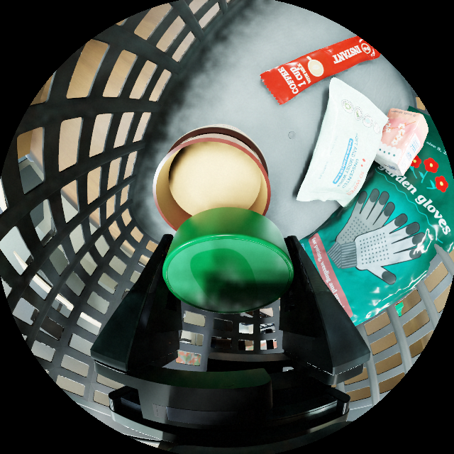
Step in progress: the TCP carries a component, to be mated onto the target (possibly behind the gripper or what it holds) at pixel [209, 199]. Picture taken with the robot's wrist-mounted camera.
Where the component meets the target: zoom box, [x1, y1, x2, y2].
[60, 130, 330, 400]
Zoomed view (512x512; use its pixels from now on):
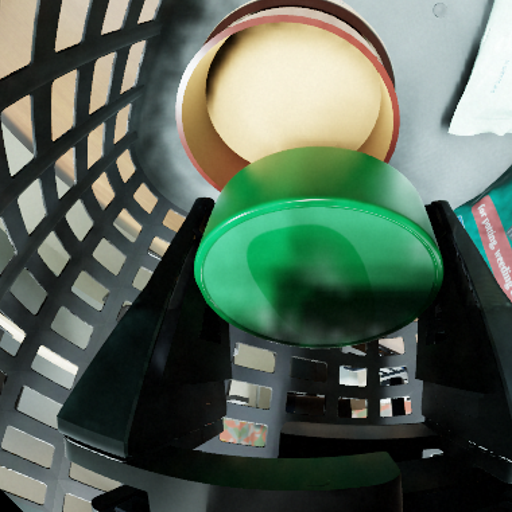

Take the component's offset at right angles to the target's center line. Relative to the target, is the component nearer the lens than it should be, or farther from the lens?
Farther

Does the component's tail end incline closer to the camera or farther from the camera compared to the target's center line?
Closer

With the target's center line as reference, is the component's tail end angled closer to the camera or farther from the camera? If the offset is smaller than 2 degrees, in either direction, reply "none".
Closer

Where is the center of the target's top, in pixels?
[284, 131]

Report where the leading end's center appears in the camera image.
[319, 243]

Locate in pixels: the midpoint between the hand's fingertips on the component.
[319, 211]

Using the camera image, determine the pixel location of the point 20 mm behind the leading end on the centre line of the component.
[318, 296]

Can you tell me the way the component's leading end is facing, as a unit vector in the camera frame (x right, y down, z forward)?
[0.02, -0.57, 0.82]

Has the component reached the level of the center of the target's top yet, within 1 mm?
No

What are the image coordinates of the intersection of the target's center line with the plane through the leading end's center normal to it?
[280, 145]

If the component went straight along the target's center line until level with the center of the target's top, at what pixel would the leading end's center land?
[319, 227]
